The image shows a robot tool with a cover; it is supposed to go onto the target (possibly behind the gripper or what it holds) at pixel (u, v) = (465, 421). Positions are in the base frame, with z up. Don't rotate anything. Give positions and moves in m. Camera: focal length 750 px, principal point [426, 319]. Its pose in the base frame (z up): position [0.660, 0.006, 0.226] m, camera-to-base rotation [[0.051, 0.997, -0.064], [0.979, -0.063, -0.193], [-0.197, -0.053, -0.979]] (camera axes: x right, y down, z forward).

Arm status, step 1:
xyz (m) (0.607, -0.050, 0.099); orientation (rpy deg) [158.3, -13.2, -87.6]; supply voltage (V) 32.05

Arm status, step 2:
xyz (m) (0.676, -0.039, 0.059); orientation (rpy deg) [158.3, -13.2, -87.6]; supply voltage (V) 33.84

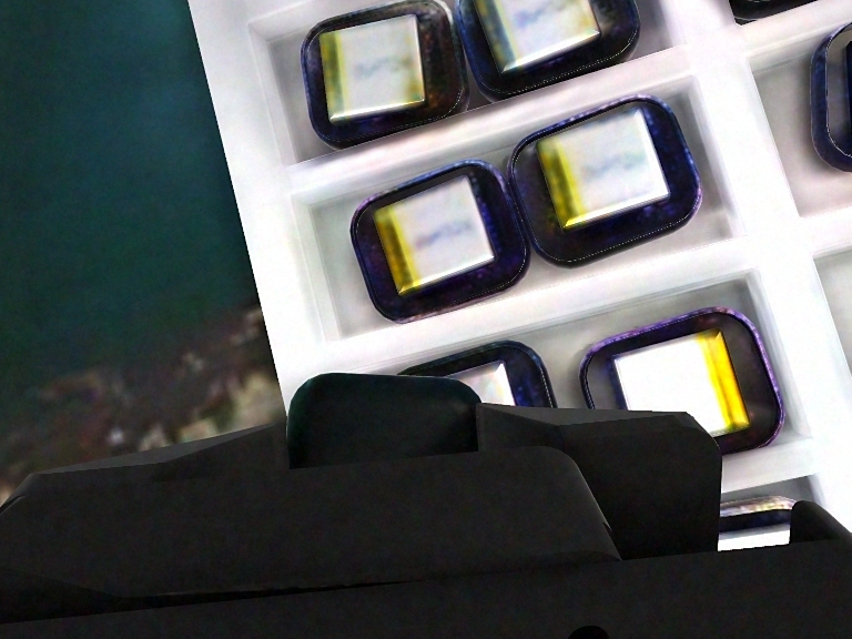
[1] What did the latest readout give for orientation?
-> [158.3, -13.2, -87.6]

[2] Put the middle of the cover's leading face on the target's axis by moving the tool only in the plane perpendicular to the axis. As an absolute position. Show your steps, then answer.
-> Now at (0.676, -0.039, 0.059)
Move by (-0.005, 0.014, 0.000)
x: 0.676 - 0.005 = 0.671
y: -0.039 + 0.014 = -0.025
z: 0.059 + 0.000 = 0.059
Final answer: (0.671, -0.025, 0.059)
